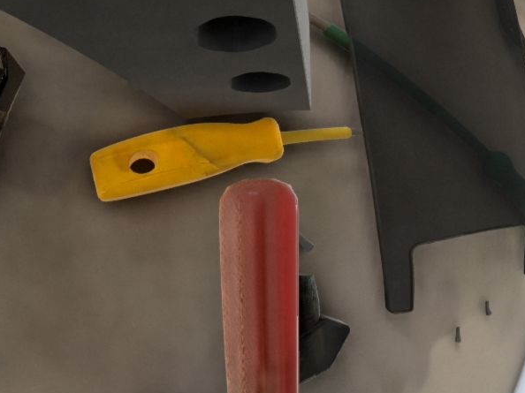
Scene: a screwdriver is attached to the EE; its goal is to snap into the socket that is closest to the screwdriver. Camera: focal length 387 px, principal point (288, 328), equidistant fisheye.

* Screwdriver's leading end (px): (258, 177)
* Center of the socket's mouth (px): (234, 35)
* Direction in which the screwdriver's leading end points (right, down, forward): [-0.01, -0.96, -0.28]
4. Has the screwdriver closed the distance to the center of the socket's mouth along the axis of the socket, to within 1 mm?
No
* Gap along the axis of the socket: 34 mm
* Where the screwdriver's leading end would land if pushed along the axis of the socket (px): (258, 43)
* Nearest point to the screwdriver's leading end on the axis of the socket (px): (233, 176)
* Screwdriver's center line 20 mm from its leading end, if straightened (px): (260, 264)
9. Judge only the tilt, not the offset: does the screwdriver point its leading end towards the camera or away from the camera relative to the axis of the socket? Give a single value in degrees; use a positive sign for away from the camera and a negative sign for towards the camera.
0
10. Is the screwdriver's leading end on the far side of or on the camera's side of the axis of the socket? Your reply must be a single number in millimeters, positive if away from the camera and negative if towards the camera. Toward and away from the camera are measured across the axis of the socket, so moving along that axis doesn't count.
4
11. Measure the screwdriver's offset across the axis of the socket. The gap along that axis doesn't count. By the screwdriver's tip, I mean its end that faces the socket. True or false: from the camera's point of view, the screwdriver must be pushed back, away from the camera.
False
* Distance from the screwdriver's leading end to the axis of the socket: 7 mm
